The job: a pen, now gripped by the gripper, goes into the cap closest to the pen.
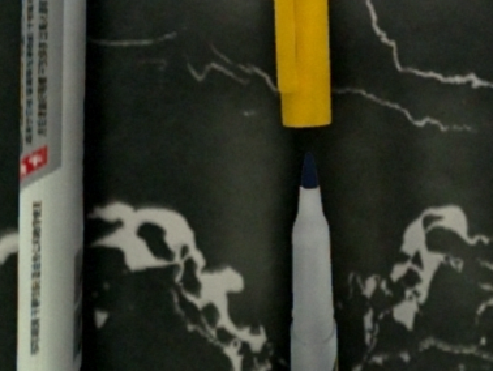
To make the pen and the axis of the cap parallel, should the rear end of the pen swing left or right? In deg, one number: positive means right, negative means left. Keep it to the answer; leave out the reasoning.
1
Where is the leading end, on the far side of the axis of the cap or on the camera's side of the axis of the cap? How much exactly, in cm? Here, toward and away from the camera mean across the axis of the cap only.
Hard to tell from this view: somewhere between 0.40 cm to the camera's side and 0.70 cm to the far side. A closer look or another angle would help.
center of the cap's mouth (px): (306, 123)
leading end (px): (308, 152)
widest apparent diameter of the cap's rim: 41 px
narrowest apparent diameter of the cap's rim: 5 px
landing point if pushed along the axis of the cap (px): (307, 123)
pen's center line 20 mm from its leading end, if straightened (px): (312, 243)
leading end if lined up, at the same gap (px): (308, 152)
